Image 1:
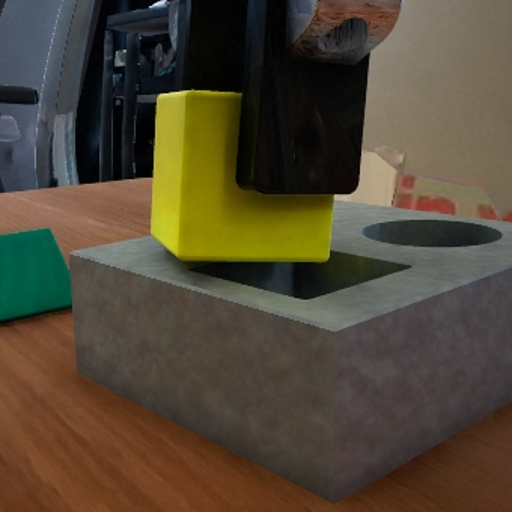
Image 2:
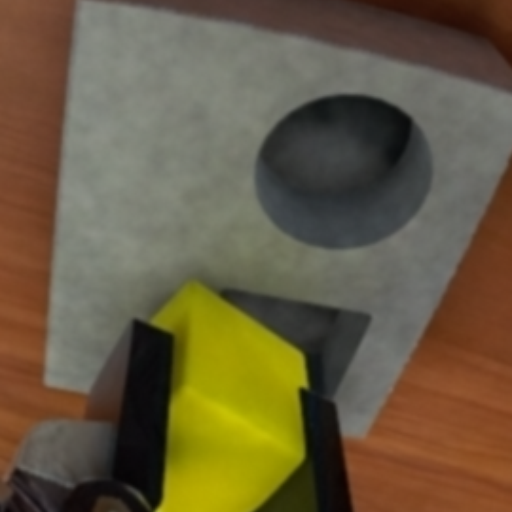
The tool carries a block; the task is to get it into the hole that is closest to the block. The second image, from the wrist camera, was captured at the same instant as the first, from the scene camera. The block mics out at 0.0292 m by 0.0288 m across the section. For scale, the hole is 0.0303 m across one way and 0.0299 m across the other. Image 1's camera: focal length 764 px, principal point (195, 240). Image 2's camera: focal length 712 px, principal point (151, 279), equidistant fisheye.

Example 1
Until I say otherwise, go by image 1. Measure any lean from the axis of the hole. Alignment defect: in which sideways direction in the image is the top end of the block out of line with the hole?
Right
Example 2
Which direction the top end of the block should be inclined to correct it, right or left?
It should be inclined to the left.
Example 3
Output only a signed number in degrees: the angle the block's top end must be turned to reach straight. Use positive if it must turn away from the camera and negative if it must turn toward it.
-4
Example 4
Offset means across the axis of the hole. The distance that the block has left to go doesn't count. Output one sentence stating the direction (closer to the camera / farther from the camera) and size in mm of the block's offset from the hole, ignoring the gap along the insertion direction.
The block is 8.3 mm farther from the camera.
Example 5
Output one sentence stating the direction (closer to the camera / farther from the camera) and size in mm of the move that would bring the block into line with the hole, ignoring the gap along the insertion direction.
Move it 8.3 mm closer to the camera.
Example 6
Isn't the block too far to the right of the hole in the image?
No
